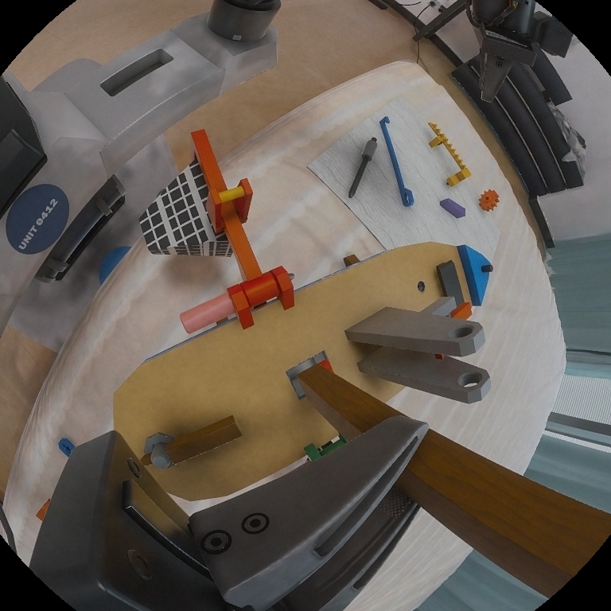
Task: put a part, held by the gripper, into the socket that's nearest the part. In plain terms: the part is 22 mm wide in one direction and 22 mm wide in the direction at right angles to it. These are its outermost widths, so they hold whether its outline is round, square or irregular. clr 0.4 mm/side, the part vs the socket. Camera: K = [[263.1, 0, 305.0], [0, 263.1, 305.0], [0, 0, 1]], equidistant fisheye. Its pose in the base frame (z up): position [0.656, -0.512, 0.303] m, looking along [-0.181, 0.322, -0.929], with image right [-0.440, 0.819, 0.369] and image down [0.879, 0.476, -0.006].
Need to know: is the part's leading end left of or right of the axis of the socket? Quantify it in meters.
left, 0.0033 m
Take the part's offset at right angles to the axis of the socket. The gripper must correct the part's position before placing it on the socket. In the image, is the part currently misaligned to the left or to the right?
To the left
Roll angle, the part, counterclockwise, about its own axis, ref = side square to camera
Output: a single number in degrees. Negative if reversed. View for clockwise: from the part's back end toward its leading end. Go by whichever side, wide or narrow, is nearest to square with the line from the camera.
-25
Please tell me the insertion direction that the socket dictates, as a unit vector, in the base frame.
[0.00, 0.00, -1.00]
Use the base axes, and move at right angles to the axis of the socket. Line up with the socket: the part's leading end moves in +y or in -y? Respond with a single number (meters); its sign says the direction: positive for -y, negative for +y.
-0.0034
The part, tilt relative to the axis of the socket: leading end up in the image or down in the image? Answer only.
up
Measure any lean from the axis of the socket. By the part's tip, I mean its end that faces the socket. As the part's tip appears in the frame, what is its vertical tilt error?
Tip tilted up
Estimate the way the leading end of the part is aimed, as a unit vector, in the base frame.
[-0.05, 0.01, -1.00]
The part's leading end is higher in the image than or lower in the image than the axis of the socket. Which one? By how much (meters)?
higher, 0.0011 m
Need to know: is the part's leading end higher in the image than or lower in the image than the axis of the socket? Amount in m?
higher, 0.0011 m
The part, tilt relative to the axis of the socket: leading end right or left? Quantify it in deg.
right, 2 degrees
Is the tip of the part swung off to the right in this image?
Yes.
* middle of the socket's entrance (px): (312, 375)
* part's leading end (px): (316, 379)
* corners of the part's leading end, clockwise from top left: (295, 374), (324, 358), (336, 384), (308, 401)
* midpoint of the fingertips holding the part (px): (420, 447)
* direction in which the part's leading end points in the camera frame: [-0.34, -0.04, 0.94]
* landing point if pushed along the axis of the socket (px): (307, 374)
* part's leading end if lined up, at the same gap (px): (321, 380)
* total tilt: 3 degrees
